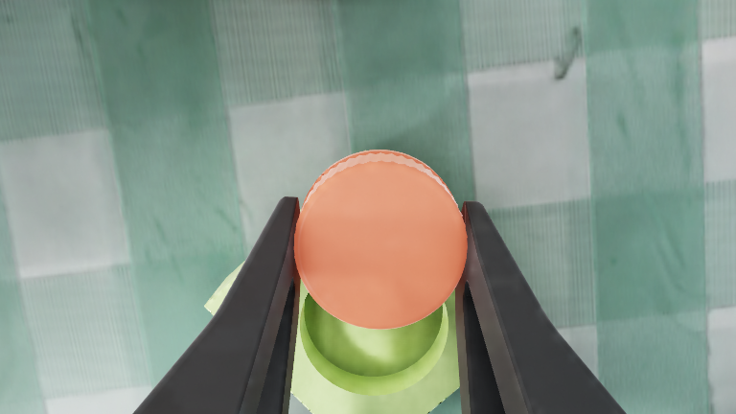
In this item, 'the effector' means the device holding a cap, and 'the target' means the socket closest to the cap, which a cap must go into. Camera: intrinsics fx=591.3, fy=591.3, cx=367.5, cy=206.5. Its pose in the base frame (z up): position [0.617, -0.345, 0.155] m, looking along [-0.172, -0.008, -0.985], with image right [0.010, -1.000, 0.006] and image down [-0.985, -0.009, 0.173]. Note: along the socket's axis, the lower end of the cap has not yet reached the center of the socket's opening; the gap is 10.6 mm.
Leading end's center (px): [379, 228]
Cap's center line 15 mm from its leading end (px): [380, 246]
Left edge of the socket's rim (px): [300, 331]
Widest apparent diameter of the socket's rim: 148 px
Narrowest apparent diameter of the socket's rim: 140 px
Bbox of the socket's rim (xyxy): [299, 254, 448, 395]
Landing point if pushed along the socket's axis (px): [377, 218]

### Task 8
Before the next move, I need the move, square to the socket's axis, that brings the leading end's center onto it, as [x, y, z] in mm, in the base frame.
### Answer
[-25.7, 0.6, 0.0]

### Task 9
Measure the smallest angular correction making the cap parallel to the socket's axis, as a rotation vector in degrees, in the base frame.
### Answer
[0, 1, 0]

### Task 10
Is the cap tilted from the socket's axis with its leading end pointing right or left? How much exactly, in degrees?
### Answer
0°

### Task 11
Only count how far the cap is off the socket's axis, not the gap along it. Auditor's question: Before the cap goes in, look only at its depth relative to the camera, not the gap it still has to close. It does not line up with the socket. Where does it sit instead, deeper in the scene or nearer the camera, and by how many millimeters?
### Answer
Nearer the camera, 25.5 mm

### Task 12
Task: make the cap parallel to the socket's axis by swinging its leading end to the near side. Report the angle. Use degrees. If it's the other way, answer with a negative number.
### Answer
-1

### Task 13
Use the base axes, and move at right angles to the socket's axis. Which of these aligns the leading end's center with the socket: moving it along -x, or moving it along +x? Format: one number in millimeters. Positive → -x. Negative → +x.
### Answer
25.7
